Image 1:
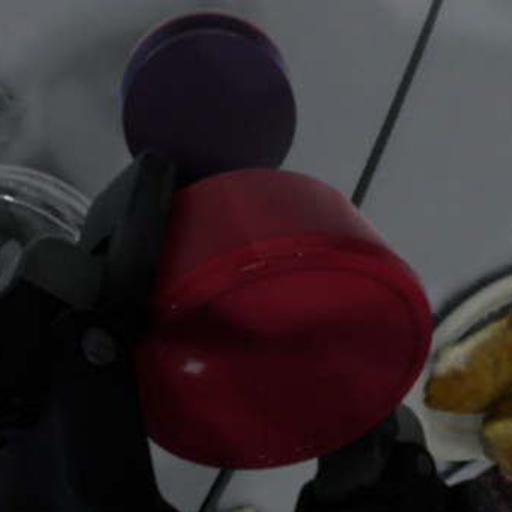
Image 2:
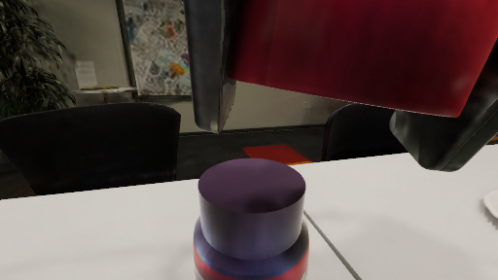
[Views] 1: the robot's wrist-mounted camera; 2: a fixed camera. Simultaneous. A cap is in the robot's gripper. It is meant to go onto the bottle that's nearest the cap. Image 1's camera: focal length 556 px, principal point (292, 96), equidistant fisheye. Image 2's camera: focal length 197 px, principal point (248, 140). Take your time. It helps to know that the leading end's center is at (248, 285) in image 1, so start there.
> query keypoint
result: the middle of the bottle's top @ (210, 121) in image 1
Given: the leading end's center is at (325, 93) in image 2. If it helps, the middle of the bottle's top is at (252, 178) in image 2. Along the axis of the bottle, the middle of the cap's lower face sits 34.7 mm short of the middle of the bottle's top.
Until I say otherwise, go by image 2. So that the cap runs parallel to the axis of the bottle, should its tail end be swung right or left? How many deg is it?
left, 8°

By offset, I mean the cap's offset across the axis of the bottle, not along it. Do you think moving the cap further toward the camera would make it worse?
Yes

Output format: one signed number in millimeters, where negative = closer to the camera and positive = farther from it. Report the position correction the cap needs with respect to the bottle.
13.6

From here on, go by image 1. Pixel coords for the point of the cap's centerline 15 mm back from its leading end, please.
(269, 333)

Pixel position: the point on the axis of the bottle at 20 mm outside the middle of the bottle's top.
(214, 144)

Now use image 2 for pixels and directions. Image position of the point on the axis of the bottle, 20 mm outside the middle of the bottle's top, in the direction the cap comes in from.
(252, 130)

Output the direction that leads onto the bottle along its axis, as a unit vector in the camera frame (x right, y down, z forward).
[-0.01, 0.95, 0.31]

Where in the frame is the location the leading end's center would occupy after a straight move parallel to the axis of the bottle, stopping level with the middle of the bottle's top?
(311, 206)

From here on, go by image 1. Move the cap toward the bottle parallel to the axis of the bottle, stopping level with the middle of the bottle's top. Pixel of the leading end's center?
(233, 216)

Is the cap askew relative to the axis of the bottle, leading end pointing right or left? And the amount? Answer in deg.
left, 6°
